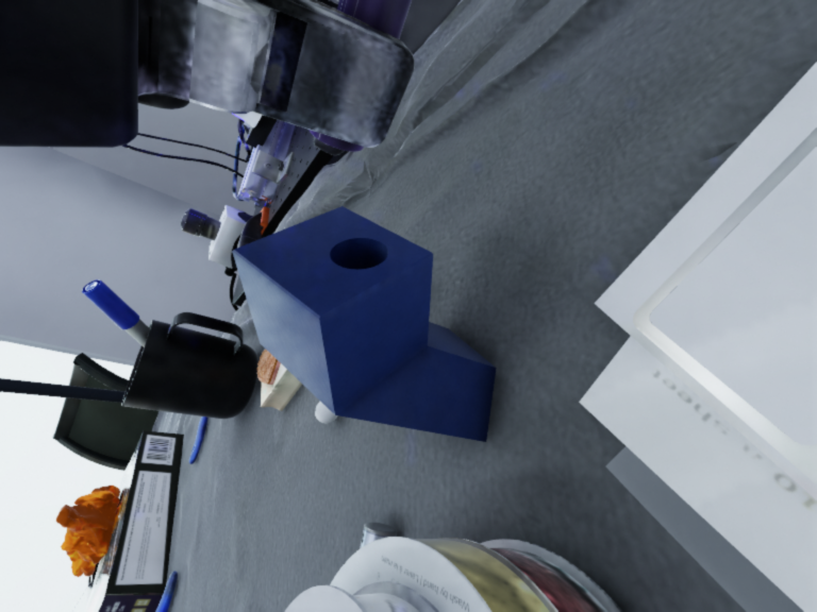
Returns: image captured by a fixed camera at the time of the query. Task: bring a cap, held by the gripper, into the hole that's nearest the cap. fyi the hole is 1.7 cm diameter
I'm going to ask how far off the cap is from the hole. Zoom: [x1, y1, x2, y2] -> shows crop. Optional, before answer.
[150, 0, 610, 460]
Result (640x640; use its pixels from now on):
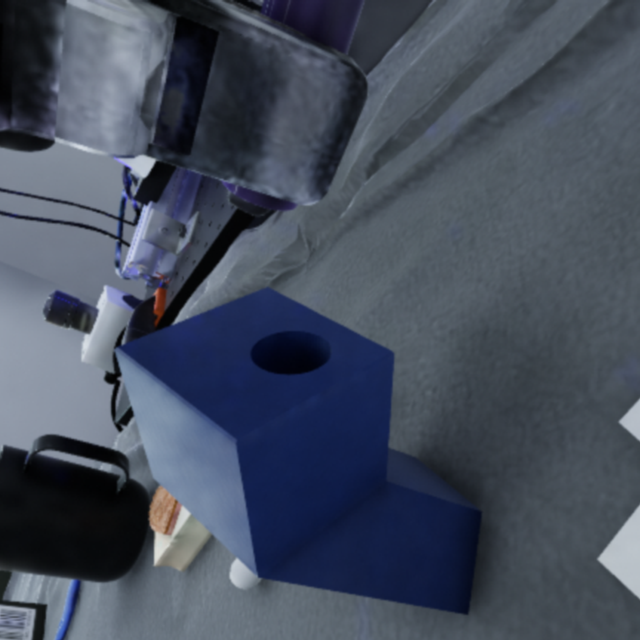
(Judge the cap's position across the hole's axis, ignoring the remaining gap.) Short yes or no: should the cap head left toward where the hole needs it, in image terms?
No
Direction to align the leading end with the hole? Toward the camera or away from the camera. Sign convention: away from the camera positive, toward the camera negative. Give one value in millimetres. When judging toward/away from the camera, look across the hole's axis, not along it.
-5.9
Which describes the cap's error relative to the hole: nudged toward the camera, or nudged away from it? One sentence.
It's nudged away from the camera.
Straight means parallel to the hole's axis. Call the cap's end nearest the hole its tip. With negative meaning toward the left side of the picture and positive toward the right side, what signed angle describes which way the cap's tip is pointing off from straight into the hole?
-21°
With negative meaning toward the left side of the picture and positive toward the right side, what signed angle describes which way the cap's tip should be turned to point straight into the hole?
+21°
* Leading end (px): [259, 191]
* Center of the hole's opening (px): [291, 351]
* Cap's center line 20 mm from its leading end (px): [293, 74]
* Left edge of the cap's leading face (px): [219, 178]
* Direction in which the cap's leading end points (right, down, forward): [-0.38, 0.72, 0.59]
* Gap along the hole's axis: 31.0 mm
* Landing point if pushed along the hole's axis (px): [273, 338]
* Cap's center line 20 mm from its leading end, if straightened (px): [247, 63]
